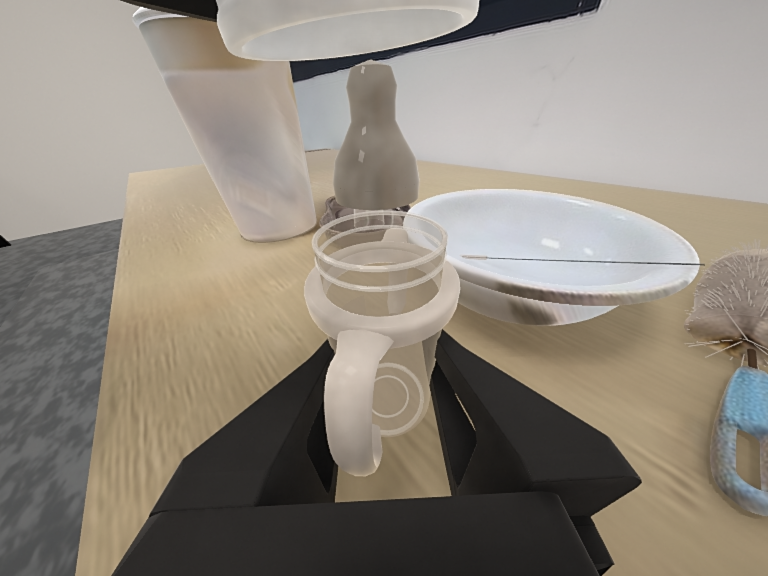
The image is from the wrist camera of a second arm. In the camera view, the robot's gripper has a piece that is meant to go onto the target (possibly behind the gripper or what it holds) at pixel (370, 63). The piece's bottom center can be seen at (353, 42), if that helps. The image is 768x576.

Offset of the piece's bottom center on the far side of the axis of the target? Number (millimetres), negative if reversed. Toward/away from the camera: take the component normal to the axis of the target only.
0.8
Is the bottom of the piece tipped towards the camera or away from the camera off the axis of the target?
away
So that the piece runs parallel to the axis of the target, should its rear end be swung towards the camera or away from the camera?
away
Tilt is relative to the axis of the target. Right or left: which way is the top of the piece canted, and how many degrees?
Left, 5 degrees
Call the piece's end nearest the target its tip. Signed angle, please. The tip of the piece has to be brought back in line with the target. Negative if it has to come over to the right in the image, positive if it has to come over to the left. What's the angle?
5°
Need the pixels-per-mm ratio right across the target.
4.4
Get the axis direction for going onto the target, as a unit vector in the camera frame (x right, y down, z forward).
[0.03, 0.80, 0.60]
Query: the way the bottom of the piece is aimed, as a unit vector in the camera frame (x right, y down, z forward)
[0.11, 0.75, 0.66]
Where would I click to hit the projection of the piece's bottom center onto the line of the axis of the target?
(369, 40)
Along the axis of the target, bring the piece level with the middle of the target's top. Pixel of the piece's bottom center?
(354, 65)
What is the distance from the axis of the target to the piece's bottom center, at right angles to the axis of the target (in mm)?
3.7 mm
